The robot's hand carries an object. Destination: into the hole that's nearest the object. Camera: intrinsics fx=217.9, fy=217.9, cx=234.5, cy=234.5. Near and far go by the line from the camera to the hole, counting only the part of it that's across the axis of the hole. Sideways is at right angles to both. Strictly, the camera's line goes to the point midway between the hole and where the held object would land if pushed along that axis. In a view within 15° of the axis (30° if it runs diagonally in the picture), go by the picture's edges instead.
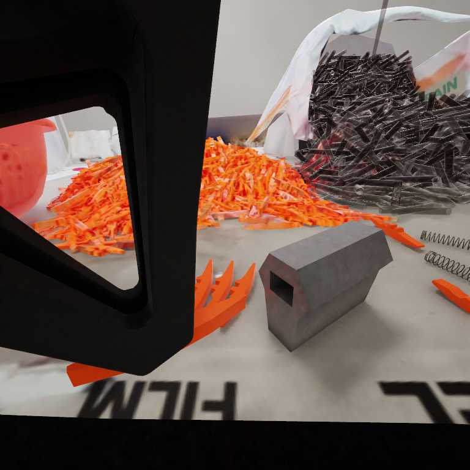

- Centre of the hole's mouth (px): [280, 288]
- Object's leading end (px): [244, 300]
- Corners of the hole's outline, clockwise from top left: [270, 270], [293, 287], [292, 307], [269, 289]
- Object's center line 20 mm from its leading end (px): [187, 324]
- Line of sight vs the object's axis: 64°
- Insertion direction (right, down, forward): [0.85, -0.27, 0.45]
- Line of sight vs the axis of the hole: 57°
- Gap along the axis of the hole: 15.7 mm
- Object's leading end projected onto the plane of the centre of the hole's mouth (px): [280, 283]
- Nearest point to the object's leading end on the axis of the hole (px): [245, 305]
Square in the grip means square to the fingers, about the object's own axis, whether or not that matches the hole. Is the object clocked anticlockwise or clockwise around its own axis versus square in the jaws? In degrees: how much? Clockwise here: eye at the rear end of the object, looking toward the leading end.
10° clockwise
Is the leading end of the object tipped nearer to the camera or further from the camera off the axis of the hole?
Further
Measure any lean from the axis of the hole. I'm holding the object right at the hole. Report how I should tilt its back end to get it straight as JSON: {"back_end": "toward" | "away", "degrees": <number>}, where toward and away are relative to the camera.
{"back_end": "away", "degrees": 3}
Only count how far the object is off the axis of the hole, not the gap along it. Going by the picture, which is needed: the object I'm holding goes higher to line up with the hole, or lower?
lower
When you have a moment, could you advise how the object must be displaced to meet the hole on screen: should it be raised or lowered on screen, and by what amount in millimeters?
Lowered, 1.6 mm
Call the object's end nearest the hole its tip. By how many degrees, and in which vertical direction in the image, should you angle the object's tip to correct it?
3° up
